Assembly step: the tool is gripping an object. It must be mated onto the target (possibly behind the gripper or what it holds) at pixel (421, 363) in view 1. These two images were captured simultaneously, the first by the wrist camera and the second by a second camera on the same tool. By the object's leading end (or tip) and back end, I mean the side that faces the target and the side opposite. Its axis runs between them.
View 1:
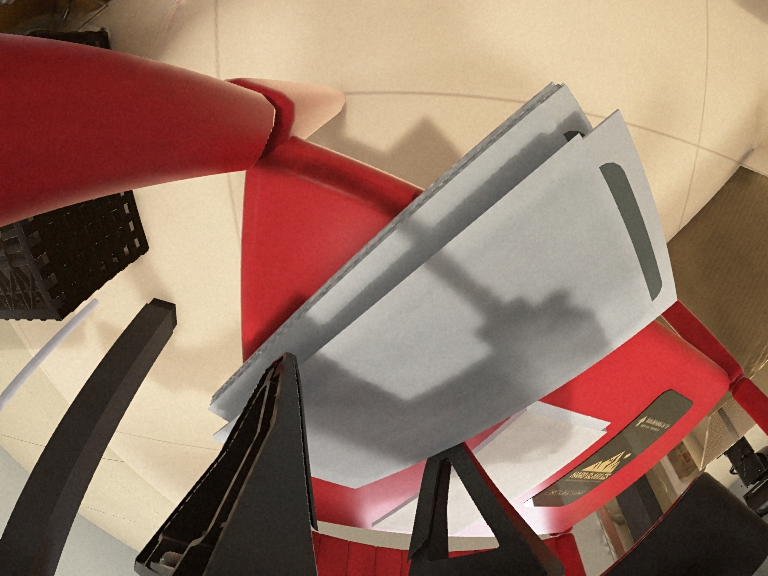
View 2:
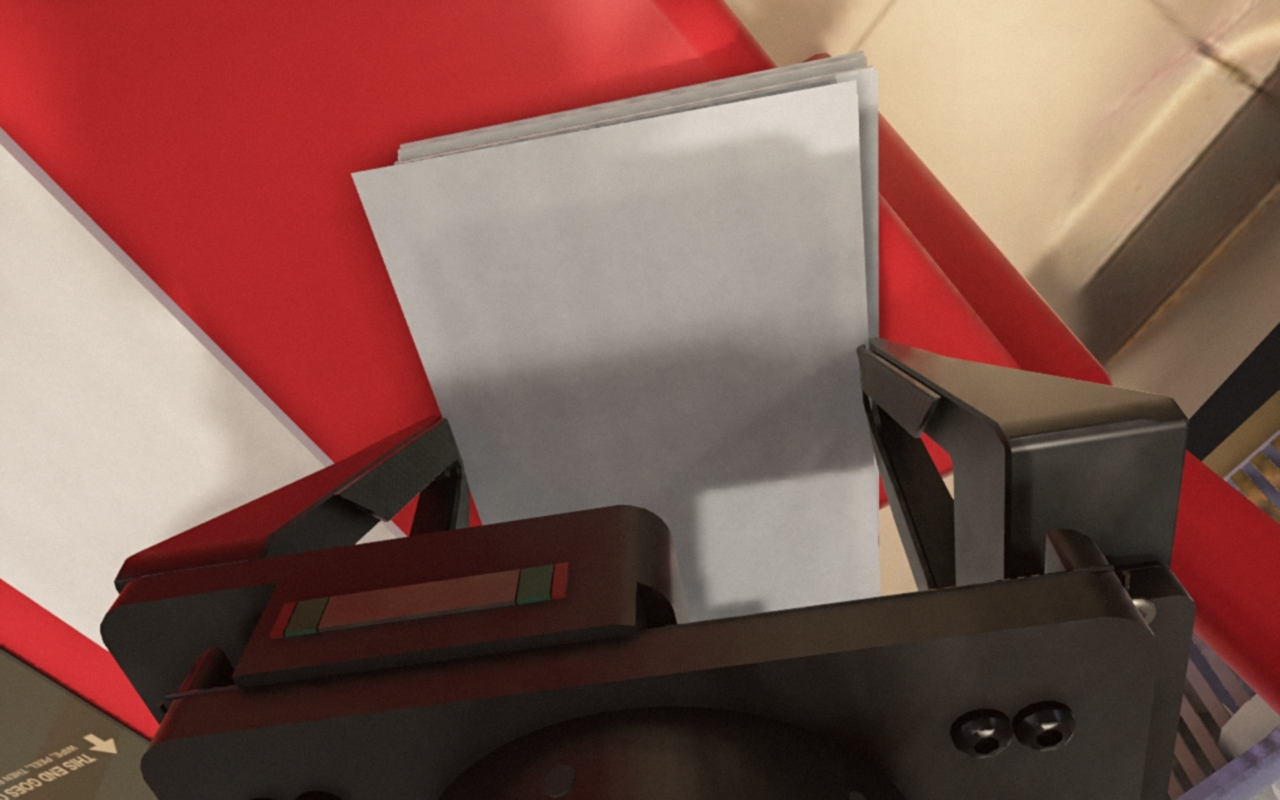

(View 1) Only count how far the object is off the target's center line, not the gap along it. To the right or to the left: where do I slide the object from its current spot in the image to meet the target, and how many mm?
To the left, 4.4 mm
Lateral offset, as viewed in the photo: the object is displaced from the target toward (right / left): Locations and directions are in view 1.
Right
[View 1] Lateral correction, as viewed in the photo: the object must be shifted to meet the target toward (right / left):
Left
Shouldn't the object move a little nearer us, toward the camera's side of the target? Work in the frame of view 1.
Yes
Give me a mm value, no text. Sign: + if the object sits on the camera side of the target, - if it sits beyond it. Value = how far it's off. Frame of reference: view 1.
-4.3
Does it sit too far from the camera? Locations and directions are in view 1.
Yes.
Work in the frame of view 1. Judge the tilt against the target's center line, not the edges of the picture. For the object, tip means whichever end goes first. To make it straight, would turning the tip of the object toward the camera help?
No
